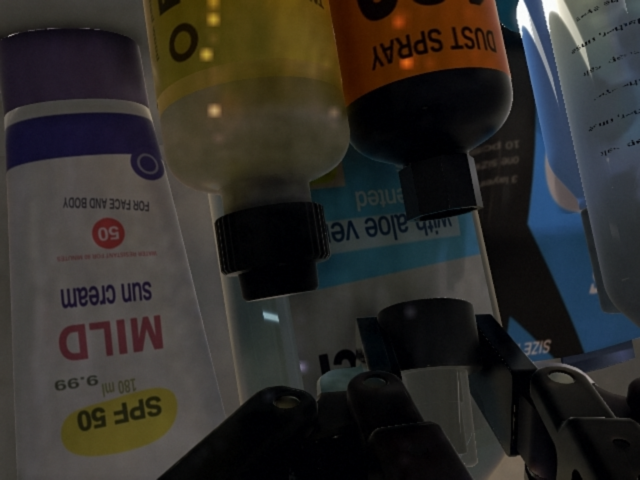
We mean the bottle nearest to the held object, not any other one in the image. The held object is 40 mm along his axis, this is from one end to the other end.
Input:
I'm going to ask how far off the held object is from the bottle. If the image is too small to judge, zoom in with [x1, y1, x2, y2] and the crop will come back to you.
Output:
[220, 160, 540, 480]
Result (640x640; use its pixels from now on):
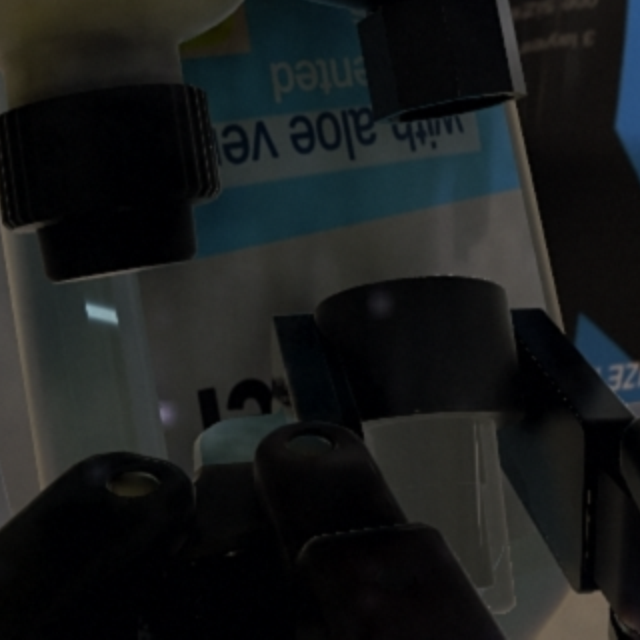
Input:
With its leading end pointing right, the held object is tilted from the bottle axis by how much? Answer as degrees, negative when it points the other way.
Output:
+3
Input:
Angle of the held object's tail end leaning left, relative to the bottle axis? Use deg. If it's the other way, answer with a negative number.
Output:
+3
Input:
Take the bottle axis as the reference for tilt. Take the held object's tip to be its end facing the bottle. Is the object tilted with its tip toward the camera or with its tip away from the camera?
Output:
It's tilted 16° with its tip away from the camera.
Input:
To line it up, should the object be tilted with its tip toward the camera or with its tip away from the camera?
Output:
Tilt it 16° with its tip toward the camera.
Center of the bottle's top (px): (450, 109)
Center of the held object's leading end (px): (409, 300)
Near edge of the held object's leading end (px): (402, 275)
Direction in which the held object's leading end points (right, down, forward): [-0.06, -0.93, 0.36]
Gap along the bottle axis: 24.7 mm
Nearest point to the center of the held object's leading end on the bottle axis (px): (484, 287)
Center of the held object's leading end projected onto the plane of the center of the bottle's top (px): (376, 122)
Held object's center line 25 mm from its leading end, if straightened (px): (443, 485)
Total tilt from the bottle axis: 16 degrees
